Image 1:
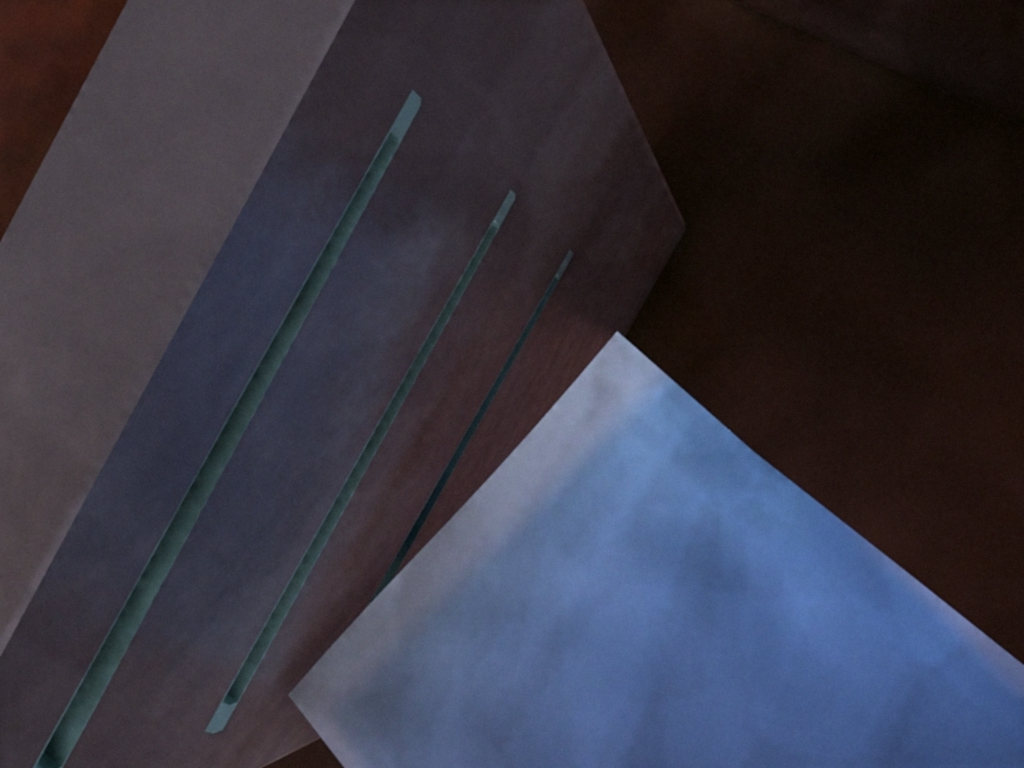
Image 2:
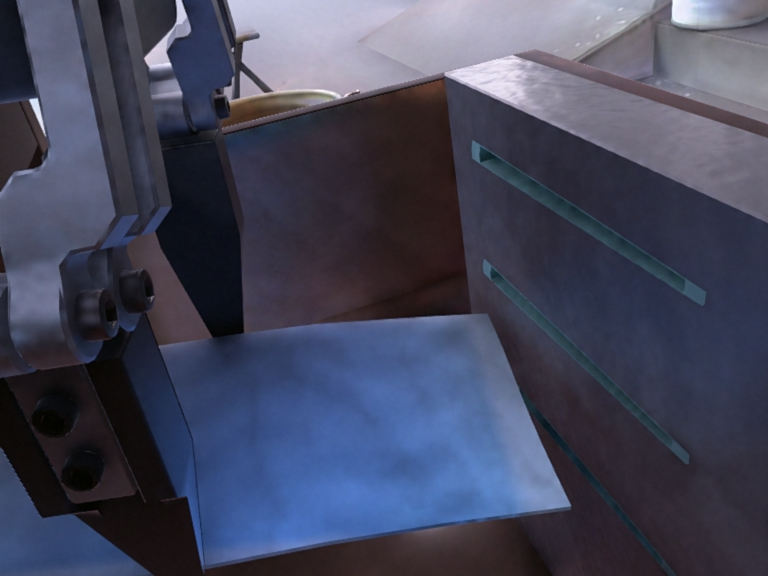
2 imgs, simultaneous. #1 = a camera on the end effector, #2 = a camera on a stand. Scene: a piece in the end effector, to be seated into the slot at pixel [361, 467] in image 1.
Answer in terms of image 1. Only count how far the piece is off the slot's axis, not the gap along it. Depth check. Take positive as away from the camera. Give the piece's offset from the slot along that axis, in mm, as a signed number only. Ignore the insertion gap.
+13
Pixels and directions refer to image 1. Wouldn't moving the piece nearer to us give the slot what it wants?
Yes
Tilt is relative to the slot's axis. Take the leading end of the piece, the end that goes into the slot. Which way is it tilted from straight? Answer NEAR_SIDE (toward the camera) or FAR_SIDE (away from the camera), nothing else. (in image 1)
FAR_SIDE
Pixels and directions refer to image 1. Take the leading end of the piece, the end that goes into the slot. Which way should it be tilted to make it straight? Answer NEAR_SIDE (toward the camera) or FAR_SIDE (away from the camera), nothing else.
NEAR_SIDE
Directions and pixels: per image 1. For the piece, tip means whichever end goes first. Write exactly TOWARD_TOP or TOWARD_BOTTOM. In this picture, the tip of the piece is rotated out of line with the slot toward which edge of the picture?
TOWARD_TOP
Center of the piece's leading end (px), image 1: (445, 515)
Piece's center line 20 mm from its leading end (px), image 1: (540, 622)
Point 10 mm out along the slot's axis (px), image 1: (422, 506)
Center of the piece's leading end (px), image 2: (523, 392)
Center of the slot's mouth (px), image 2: (562, 341)
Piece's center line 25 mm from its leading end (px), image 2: (419, 404)
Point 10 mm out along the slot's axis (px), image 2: (523, 355)
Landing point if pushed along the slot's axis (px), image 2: (559, 379)
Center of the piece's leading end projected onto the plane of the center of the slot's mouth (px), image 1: (391, 480)
